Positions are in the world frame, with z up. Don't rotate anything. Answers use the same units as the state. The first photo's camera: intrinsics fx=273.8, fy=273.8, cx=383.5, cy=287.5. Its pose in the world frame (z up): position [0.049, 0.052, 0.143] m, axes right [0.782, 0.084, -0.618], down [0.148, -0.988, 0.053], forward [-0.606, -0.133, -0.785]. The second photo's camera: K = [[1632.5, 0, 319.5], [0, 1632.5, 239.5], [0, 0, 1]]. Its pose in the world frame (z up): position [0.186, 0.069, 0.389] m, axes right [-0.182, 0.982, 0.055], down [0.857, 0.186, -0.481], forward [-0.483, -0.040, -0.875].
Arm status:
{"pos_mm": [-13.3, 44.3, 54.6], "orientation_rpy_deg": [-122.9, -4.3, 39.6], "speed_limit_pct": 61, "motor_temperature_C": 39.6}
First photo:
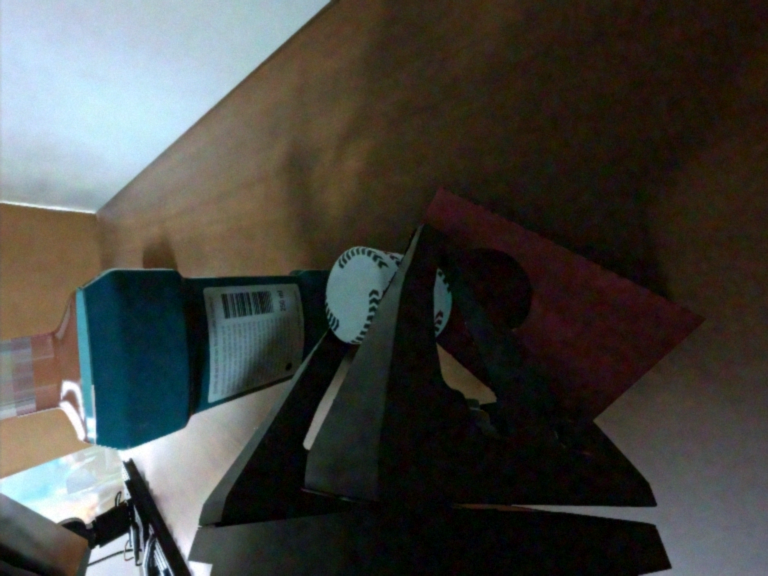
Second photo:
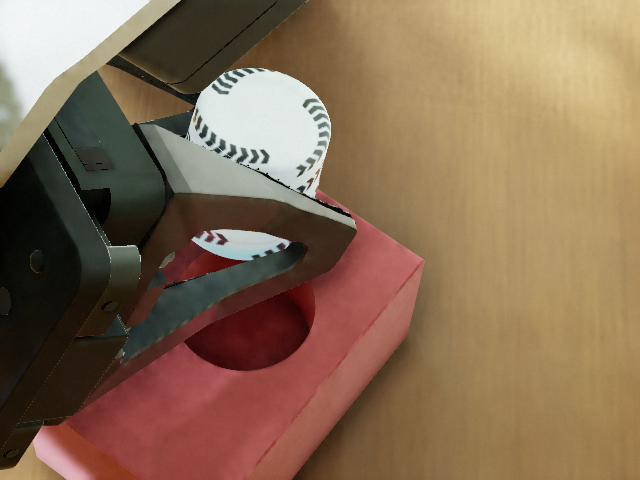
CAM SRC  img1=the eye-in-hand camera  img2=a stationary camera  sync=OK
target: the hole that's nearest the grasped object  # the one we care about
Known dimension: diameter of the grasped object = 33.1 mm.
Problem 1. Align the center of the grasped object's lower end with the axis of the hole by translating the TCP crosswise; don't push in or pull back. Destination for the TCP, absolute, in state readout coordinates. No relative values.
[8.2, 50.4, 54.6]
